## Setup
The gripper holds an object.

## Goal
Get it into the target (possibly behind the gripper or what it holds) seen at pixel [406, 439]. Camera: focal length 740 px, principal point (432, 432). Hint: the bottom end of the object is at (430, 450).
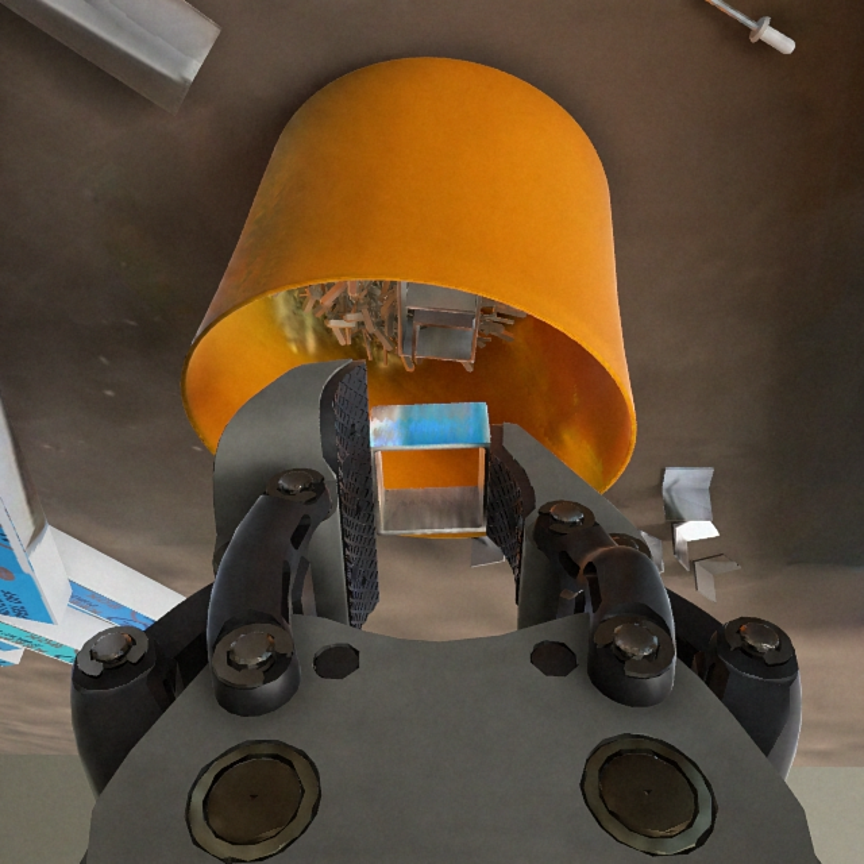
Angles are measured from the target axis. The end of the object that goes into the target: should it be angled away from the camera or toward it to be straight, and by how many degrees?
Toward the camera, 18°
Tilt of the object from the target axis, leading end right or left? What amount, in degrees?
5 degrees left
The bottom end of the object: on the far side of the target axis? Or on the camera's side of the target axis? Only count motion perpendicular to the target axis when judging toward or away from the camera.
camera's side
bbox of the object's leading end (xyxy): [370, 402, 486, 493]
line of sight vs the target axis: 57 degrees
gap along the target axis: 17 mm
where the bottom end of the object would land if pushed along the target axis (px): (436, 392)
